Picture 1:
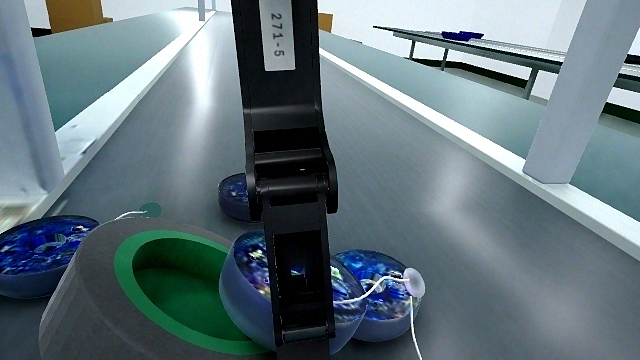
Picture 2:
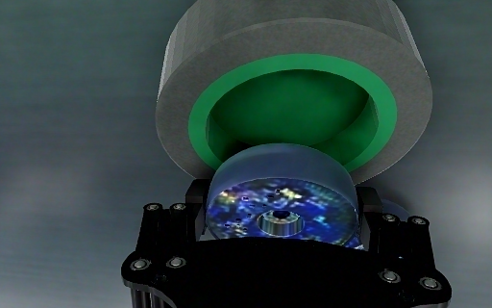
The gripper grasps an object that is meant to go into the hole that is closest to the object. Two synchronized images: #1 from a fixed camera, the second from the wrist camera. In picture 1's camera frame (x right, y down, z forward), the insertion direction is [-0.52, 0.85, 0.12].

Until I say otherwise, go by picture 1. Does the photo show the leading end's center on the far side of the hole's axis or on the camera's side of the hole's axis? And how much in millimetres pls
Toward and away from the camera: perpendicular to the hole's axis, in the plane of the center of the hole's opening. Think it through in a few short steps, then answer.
Picture 1: leading end at (283, 306), hole at (211, 282)
Picture 2: leading end at (281, 187), hole at (290, 134)
Let g be the gap along the axis, d the offset away from picture 1's camera, and s the offset to the right in picture 1
s ≈ 32.9 mm
In picture 1 it looks 5.5 mm out along the axis: 0.88 g + 0.48 d - 0.05 s = 5.5
In picture 2 it looks -6.4 mm across the axis (right is positive): 0.92 d - 0.4 s = -6.4
Solving: g = 4.1 mm, d = 7.3 mm
Answer: 7.3 mm to the far side
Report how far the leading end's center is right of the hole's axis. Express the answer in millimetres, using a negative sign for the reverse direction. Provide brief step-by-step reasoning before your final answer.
Leading end at (283, 306), hole at (211, 282)
Gap along the axis ≈ 4.3 mm
Pushed straight in, it lands at (279, 313)
Its miss has a component of 73.4 px right
Scale that way ≈ 2.23 px/mm
Offset = 73.4 / 2.23 = 32.9 mm
Answer: 32.9
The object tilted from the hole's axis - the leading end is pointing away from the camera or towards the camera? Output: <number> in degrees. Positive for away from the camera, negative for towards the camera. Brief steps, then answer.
Leading end at (283, 306)
20 mm back along its center line: (301, 270)
If it were straight, that would be at (306, 270)
The difference has a component of 2.0 px towards the camera
At about 0.83 px/mm, that's 2.0 / 0.83 = 2.4 mm
Its back end leans asin(2.4 / 20) = 7° that way, so its leading end points away from the camera
Answer: 7
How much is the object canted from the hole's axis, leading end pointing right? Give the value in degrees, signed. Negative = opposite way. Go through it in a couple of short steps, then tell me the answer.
Leading end at (283, 306)
20 mm back along its center line: (301, 270)
If it were straight, that would be at (306, 270)
The difference has a component of 4.1 px left
At about 2.24 px/mm, that's 4.1 / 2.24 = 1.8 mm
Its back end leans asin(1.8 / 20) = 5° that way, so its leading end points right
Answer: 5
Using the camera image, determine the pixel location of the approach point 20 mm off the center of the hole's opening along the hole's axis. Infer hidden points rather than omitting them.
(234, 245)
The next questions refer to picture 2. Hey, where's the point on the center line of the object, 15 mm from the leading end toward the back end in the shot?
(281, 215)
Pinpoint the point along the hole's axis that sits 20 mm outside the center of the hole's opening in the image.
(294, 177)
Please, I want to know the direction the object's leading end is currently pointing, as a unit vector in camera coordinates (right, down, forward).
[0.08, -0.73, 0.68]
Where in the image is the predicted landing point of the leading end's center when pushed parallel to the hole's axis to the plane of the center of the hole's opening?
(281, 179)
